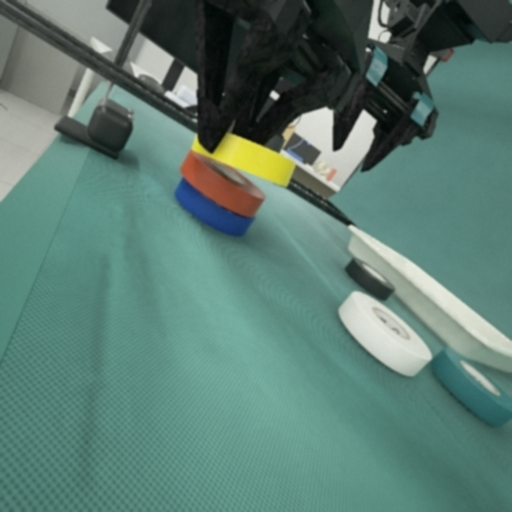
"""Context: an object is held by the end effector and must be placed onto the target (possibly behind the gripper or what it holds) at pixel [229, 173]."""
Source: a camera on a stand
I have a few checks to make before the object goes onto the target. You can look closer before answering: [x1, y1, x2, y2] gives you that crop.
[160, 70, 340, 250]
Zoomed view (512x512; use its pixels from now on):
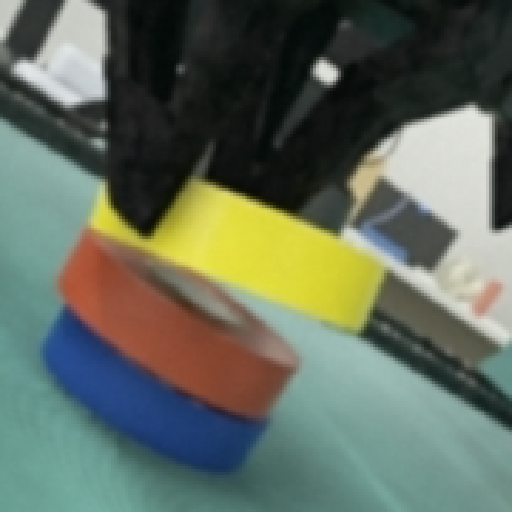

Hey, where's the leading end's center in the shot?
(227, 281)

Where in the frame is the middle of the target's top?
(198, 293)

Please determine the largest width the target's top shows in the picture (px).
258 px

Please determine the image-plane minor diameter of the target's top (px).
39 px

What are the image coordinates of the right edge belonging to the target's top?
(303, 362)

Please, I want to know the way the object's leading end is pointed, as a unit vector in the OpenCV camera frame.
[-0.36, 0.91, 0.23]

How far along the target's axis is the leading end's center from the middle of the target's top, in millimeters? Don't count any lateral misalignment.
11.4 mm

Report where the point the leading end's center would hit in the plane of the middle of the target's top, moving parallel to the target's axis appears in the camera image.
(205, 317)

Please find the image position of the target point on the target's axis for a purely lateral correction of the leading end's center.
(218, 260)

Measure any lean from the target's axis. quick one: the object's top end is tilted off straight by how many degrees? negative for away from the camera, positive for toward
-7°

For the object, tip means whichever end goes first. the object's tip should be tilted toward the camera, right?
no

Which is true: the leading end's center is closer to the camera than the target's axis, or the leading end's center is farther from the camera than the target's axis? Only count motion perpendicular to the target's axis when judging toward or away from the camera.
Closer
